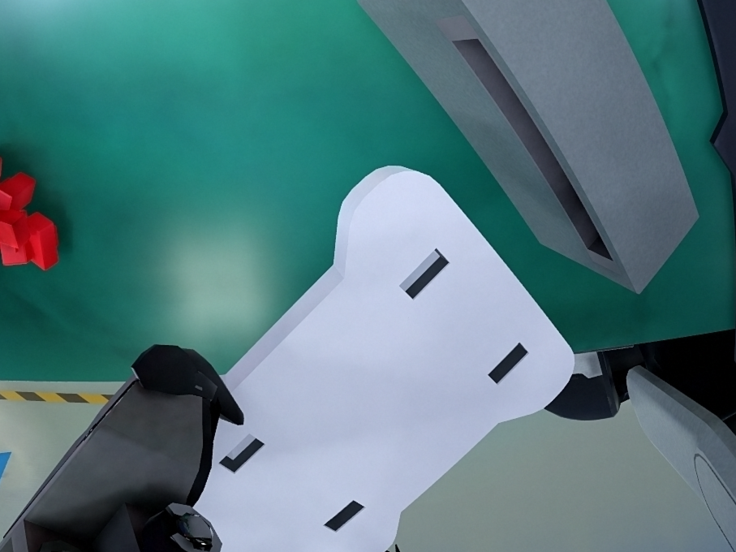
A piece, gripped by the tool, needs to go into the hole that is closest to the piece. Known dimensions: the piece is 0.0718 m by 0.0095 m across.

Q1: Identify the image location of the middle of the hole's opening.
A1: (545, 160)

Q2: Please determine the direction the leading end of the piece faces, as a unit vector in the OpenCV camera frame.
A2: [0.70, -0.71, -0.03]

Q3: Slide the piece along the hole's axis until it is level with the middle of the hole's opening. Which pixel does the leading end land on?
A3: (584, 181)

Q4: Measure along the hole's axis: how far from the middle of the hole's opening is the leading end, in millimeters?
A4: 29 mm

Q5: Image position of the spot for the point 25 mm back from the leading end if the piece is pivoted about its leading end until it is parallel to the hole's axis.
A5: (425, 351)

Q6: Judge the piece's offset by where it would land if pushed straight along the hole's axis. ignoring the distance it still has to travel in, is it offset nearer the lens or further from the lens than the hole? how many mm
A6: nearer the lens, 7 mm

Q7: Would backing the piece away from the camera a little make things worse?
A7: No

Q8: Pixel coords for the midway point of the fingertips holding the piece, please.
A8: (247, 497)

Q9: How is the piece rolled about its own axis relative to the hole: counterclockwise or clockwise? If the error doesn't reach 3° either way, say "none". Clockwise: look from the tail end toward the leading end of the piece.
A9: counterclockwise

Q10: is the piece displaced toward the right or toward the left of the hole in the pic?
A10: toward the right

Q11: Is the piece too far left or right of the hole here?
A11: right

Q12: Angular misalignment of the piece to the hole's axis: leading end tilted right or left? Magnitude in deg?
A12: 0.3° right

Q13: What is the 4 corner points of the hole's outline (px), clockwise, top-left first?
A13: (451, 41), (477, 38), (613, 261), (587, 249)

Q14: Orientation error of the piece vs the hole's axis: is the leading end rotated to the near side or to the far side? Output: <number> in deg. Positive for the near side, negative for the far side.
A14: 0.8

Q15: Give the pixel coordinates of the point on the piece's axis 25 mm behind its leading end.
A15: (424, 350)

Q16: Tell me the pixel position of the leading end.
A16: (504, 269)
